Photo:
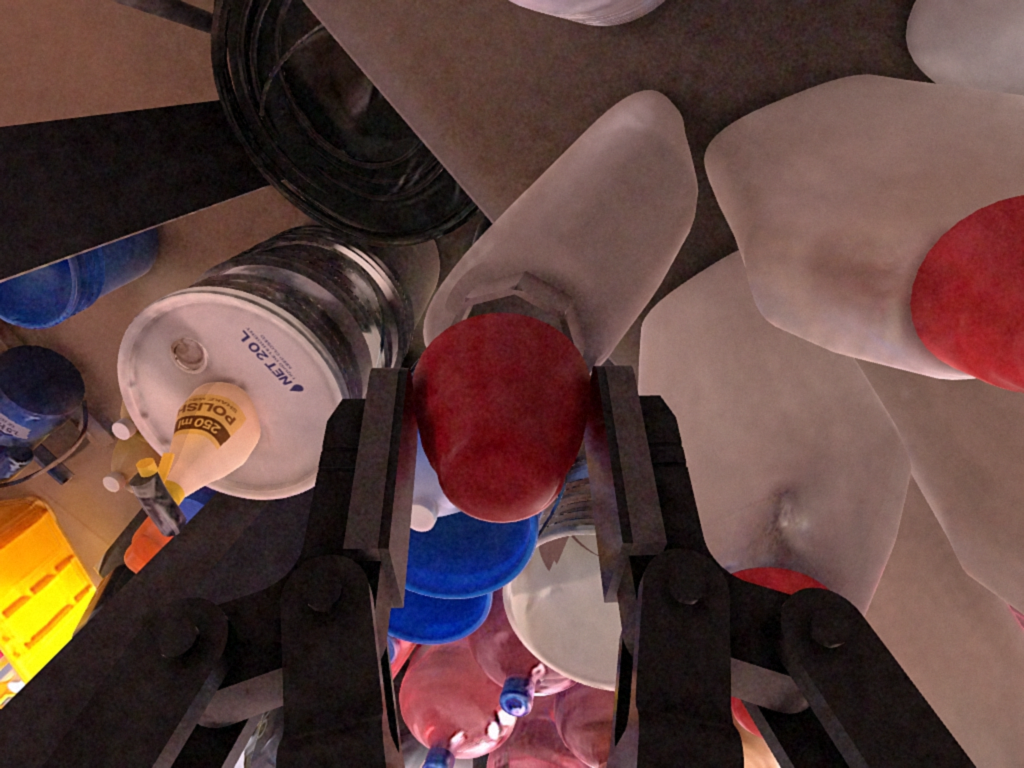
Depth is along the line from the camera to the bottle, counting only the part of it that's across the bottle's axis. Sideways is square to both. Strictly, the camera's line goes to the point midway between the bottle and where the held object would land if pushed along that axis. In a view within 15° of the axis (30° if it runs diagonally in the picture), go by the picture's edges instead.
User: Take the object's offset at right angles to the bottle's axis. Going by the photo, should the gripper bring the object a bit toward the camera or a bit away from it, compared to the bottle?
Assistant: A bit toward the camera, 4.4 mm.
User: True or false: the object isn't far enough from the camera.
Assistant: False
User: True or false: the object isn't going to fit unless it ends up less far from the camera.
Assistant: True
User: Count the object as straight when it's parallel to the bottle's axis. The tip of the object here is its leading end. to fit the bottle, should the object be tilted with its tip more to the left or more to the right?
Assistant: right
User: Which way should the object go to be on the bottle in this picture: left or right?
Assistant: left
